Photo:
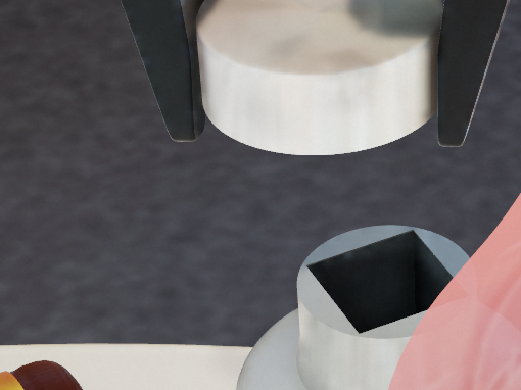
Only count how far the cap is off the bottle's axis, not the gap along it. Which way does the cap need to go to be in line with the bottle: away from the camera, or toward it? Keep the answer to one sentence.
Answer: It needs to go away from the camera.
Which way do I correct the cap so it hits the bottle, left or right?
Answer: right
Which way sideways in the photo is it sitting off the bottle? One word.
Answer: left
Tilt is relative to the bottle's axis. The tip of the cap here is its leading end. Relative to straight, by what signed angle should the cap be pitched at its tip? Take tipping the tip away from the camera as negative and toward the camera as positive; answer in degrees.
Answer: -5°
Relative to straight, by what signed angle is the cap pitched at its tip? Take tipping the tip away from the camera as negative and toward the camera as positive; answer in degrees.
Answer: +5°
